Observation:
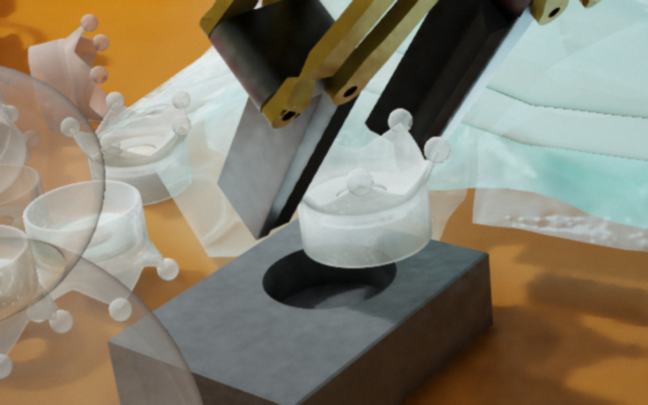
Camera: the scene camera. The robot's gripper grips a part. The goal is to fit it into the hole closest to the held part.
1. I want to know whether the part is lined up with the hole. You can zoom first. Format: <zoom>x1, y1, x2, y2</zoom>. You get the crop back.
<zoom>160, 25, 540, 405</zoom>
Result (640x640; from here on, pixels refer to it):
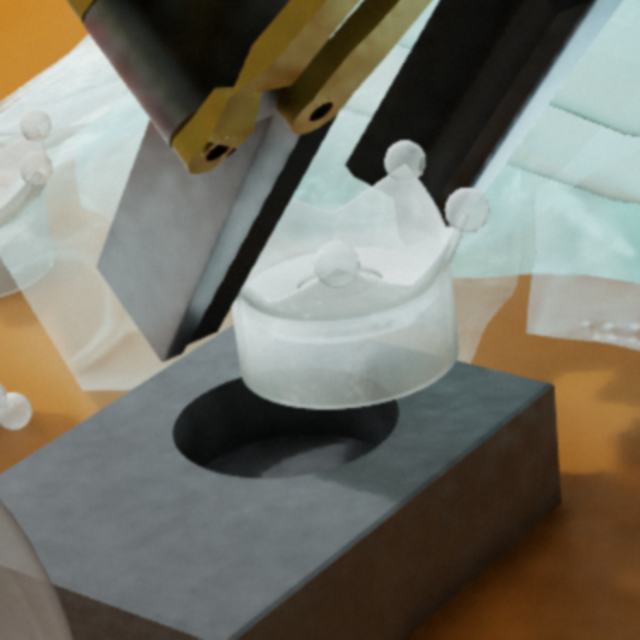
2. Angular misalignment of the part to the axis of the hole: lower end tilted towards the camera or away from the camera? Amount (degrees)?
1° towards
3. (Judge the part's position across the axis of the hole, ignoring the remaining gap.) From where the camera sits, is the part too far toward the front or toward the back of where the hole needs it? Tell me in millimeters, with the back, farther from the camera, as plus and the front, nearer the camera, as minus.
+9.2 mm
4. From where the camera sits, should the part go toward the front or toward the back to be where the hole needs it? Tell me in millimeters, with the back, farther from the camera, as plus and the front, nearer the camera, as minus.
-9.2 mm
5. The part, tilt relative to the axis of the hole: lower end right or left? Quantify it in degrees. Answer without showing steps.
1° right
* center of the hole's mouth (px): (285, 420)
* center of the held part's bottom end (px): (349, 359)
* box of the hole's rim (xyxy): [173, 368, 398, 478]
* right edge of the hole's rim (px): (398, 408)
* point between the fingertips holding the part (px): (280, 250)
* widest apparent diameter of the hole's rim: 227 px
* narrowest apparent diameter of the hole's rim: 107 px
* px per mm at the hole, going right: 5.8
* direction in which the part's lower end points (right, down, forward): [0.12, 0.91, 0.40]
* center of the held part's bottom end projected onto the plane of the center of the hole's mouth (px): (352, 388)
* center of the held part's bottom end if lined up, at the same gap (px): (282, 391)
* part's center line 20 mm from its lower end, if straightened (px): (339, 256)
